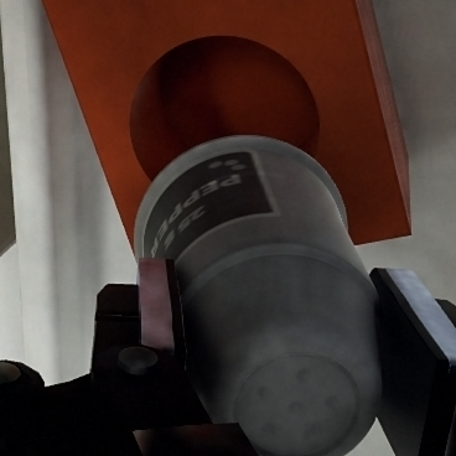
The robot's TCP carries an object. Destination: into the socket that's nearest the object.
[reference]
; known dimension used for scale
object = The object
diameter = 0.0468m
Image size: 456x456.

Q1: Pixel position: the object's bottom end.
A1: [238, 235]
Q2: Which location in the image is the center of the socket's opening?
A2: [221, 130]
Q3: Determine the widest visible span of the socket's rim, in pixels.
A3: 191
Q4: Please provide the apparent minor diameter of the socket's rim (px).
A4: 179
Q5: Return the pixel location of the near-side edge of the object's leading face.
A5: [273, 137]
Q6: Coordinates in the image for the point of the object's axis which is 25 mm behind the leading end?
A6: [254, 281]
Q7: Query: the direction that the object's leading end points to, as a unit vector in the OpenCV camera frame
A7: [0.04, -0.38, 0.92]
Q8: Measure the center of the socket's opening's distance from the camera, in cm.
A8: 23.9 cm
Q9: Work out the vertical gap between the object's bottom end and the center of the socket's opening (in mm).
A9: 36
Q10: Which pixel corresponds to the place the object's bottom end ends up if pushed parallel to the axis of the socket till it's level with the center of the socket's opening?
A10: [258, 174]
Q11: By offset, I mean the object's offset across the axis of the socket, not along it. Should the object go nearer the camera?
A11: Yes
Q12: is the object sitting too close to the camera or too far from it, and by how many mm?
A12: too far from the camera, 8 mm
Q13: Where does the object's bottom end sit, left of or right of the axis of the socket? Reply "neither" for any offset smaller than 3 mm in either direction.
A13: Right
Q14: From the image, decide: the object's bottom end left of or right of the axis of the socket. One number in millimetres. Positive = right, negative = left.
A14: 13
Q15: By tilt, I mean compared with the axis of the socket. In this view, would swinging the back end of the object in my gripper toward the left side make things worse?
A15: No
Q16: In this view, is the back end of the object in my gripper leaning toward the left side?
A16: No
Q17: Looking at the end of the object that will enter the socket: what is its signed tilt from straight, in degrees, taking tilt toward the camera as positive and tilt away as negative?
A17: -9.4°
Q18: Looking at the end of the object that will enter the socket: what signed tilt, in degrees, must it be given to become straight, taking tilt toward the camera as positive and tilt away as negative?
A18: 9.4°
